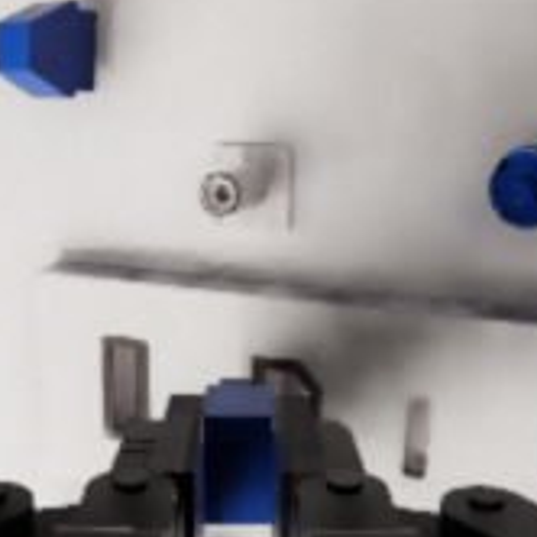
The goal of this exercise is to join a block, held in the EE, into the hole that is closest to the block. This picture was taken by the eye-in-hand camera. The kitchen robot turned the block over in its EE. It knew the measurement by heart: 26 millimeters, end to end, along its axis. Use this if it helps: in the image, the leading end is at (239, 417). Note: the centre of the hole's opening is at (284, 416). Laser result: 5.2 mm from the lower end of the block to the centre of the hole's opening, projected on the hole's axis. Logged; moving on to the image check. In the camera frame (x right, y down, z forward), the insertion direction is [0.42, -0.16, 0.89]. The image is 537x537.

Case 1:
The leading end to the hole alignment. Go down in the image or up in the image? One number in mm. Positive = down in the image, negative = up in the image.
0.3
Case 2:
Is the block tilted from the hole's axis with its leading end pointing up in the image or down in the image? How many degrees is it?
0°
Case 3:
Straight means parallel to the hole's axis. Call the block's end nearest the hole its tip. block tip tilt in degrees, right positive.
-23
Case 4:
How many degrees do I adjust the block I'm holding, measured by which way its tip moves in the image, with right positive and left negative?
23°
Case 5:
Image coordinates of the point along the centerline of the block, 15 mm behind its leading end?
(238, 446)
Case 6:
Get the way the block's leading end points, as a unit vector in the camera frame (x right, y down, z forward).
[0.03, -0.18, 0.98]
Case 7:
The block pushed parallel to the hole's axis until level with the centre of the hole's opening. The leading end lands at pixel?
(249, 409)
